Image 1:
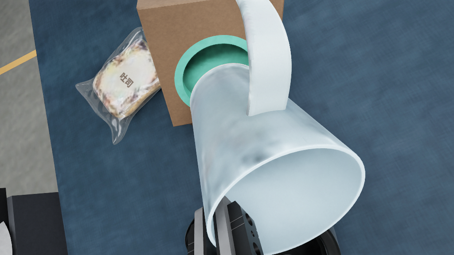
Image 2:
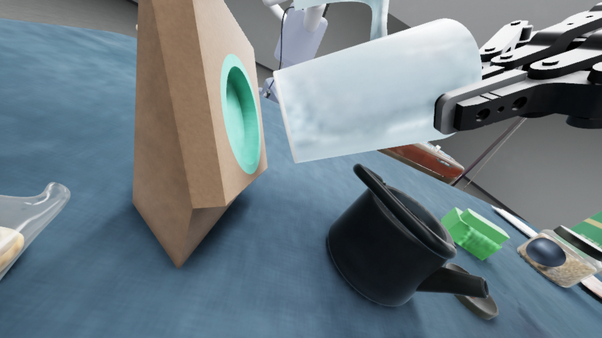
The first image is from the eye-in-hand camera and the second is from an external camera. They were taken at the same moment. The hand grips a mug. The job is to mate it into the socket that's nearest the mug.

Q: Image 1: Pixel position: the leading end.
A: [229, 100]
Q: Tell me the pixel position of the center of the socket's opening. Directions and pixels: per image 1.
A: [220, 79]
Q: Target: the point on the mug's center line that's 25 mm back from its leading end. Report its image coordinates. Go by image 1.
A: [238, 117]
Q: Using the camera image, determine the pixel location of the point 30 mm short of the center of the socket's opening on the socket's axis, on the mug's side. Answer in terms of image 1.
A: [227, 100]
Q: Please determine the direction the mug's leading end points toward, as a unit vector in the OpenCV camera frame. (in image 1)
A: [-0.25, -0.56, 0.79]
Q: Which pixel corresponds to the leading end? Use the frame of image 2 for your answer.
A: [284, 120]
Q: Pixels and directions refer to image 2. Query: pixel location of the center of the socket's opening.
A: [246, 118]
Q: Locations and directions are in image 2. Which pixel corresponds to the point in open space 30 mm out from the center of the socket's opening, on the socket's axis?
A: [289, 114]
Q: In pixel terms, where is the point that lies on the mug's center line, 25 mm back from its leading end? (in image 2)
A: [319, 112]
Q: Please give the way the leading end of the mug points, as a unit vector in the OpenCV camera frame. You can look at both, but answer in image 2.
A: [-0.97, 0.23, 0.00]
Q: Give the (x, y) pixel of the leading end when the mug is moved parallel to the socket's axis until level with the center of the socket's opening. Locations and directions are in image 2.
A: [247, 123]
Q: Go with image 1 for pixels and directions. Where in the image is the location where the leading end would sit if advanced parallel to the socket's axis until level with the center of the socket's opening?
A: [222, 82]
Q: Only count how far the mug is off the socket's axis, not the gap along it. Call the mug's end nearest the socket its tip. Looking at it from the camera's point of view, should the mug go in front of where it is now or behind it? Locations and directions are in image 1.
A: front
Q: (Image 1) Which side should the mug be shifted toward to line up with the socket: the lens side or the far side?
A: the lens side
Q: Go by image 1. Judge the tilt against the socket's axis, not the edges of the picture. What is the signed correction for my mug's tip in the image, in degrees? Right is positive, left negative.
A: 5°
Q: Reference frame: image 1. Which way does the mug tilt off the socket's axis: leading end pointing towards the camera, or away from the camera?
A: away
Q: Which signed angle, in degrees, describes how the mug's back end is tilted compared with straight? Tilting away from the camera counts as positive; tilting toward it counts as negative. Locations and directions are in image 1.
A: -7°
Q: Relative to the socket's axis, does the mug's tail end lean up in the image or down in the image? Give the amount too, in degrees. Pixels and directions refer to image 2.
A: 8° up
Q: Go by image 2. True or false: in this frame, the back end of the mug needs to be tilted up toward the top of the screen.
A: False
